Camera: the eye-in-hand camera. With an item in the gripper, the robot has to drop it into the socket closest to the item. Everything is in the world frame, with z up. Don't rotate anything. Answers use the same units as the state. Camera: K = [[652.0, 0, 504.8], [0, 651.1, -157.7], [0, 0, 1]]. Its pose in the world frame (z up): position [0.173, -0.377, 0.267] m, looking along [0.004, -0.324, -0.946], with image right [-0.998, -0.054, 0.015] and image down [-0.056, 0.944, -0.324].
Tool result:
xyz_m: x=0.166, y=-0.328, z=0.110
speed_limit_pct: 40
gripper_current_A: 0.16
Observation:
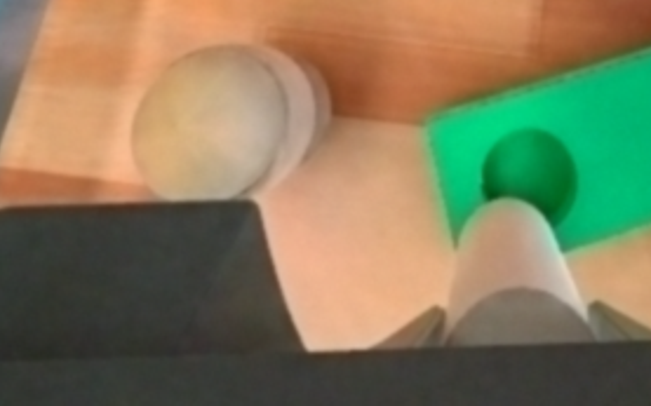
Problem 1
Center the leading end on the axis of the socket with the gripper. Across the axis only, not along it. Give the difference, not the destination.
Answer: x=-0.006, y=-0.020, z=0.000

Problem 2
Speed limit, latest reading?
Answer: 40%

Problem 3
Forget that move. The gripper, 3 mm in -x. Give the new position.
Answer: x=0.163, y=-0.328, z=0.110
